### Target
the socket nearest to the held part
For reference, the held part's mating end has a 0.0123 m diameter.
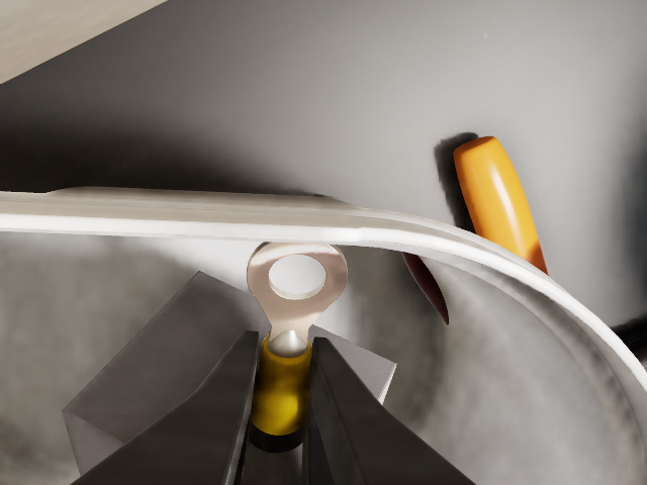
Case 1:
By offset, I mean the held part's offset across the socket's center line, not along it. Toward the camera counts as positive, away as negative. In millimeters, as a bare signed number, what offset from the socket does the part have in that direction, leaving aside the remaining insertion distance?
2.6
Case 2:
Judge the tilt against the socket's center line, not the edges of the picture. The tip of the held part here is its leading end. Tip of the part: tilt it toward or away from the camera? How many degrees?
Away, 6°
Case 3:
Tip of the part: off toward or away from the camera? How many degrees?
Toward, 6°
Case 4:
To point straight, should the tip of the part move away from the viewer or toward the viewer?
away
